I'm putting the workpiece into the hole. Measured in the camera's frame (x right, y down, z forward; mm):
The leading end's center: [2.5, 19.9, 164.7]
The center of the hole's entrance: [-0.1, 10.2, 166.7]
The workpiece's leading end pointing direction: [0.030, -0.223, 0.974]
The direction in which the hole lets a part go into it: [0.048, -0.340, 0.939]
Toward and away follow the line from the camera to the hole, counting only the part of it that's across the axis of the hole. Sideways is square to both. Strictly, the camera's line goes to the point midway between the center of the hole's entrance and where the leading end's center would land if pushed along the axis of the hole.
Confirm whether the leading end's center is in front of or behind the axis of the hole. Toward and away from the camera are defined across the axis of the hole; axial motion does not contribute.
behind
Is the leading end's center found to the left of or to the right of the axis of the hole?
right
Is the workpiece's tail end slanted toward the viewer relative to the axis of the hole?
yes
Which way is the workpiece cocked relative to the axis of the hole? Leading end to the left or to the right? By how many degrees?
0 degrees
